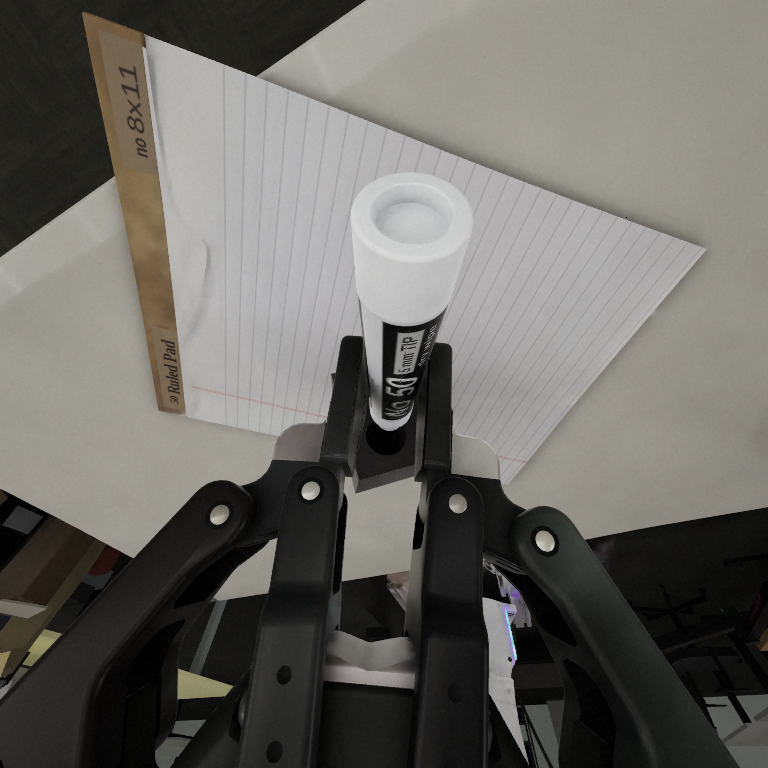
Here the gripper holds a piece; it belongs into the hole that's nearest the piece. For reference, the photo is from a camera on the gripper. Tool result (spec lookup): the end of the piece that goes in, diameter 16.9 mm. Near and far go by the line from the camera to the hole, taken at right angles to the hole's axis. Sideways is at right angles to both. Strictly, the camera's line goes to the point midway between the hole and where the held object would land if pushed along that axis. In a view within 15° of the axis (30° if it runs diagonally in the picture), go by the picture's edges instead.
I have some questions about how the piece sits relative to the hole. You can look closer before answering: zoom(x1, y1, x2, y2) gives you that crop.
zoom(270, 280, 460, 470)
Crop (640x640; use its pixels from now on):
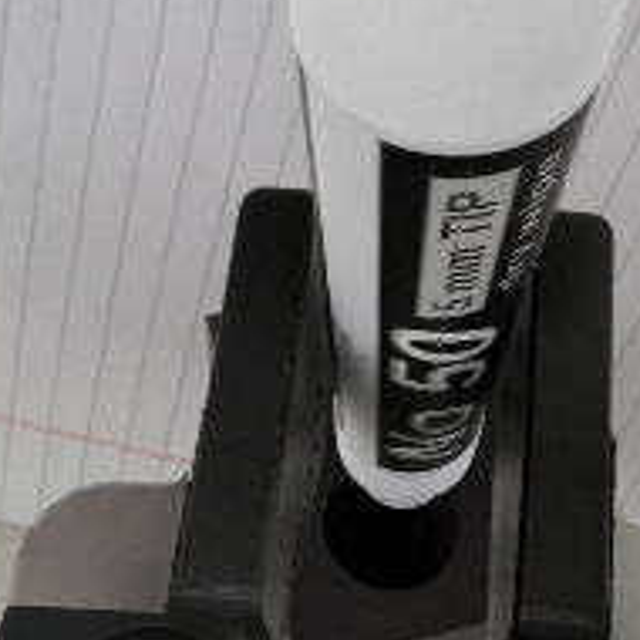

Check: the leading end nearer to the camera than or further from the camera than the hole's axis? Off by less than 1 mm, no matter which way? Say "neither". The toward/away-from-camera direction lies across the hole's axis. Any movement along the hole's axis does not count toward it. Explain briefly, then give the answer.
Leading end at (403, 464), hole at (391, 521)
Gap along the axis ≈ 9.8 mm
Pushed straight in, it lands at (393, 488)
Its miss has a component of 31.2 px further from the camera
Scale that way ≈ 6.81 px/mm
Offset = 31.2 / 6.81 = 4.6 mm
Final answer: Further

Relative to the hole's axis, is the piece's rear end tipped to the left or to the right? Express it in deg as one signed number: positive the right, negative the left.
-4

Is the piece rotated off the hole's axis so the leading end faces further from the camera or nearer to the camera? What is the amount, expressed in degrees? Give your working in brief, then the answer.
Leading end at (403, 464)
50 mm back along its center line: (420, 303)
If it were straight, that would be at (475, 270)
The difference has a component of 48.5 px nearer to the camera
At about 9.44 px/mm, that's 48.5 / 9.44 = 5.1 mm
Its rear end leans asin(5.1 / 50) = 6° that way, so its leading end points further from the camera
Final answer: 6° further

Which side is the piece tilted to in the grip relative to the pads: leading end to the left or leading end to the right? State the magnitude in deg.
0°

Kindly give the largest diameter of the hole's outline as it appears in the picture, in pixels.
138

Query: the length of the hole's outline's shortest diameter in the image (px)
131

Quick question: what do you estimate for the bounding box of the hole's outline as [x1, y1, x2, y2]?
[323, 456, 459, 589]

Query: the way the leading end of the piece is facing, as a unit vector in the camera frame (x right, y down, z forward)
[-0.02, 0.38, 0.92]

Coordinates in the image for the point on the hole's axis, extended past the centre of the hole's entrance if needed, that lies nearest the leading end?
(401, 498)

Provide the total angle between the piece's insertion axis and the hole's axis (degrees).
7
